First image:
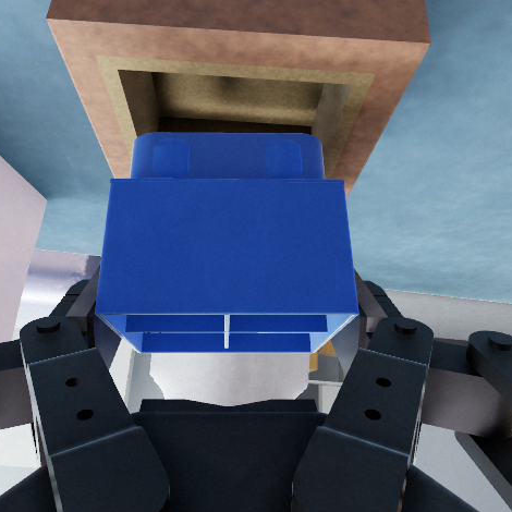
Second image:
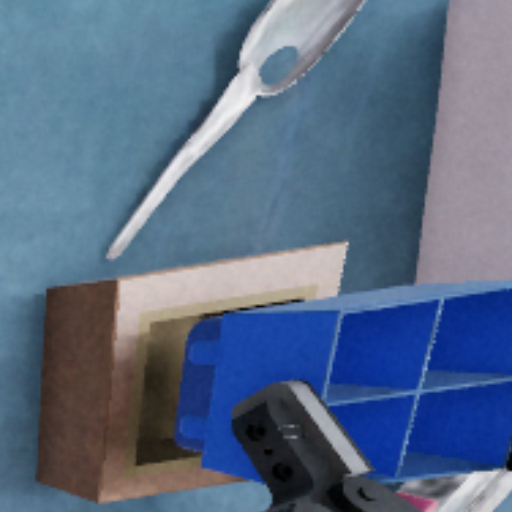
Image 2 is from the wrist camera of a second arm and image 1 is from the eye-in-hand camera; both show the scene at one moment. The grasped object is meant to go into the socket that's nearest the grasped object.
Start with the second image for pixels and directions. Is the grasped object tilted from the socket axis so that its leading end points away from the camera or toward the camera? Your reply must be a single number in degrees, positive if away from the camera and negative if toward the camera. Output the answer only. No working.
4
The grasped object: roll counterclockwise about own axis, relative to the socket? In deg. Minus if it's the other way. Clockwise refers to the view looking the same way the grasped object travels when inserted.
0
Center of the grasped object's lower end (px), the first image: (227, 179)
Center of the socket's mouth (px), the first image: (232, 141)
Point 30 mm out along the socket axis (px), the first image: (226, 219)
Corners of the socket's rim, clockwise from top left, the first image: (117, 69), (352, 84), (312, 191), (149, 180)
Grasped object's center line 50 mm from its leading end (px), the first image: (227, 324)
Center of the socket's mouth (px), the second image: (215, 385)
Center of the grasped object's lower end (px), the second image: (251, 378)
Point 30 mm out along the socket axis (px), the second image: (296, 392)
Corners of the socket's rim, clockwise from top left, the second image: (150, 322), (304, 297), (277, 444), (134, 466)
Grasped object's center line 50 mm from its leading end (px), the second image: (408, 391)
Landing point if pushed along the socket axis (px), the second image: (218, 376)
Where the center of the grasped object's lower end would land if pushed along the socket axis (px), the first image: (229, 147)
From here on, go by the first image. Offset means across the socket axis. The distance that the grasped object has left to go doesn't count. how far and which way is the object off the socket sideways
0.7 mm left
